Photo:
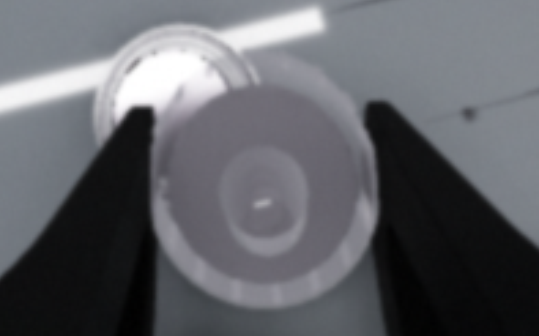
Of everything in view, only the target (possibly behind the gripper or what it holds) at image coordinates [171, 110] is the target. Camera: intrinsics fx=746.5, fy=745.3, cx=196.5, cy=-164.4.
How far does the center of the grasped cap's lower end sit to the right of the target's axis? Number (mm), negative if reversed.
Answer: 13.8
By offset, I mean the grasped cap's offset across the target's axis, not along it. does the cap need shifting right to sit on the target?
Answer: no
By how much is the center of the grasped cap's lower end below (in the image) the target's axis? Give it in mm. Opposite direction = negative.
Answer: 7.4
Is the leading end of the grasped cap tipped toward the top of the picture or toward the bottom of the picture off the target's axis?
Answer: Up
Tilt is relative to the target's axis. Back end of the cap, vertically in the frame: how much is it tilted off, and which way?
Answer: 18°, down
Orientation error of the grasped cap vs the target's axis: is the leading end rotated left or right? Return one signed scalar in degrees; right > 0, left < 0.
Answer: -1
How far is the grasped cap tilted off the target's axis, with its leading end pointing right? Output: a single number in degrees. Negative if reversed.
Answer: -1
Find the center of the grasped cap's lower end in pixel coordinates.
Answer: [259, 158]
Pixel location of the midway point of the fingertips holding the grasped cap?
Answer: [259, 138]
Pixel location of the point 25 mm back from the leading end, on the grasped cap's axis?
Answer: [268, 233]
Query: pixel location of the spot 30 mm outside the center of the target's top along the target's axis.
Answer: [150, 93]
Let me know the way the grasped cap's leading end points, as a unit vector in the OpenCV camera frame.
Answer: [0.04, 0.10, 0.99]
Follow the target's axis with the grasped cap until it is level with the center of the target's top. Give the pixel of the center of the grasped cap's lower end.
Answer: [257, 159]
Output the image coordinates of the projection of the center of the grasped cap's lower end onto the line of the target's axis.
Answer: [163, 103]
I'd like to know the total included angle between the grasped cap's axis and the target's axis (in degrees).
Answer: 18 degrees
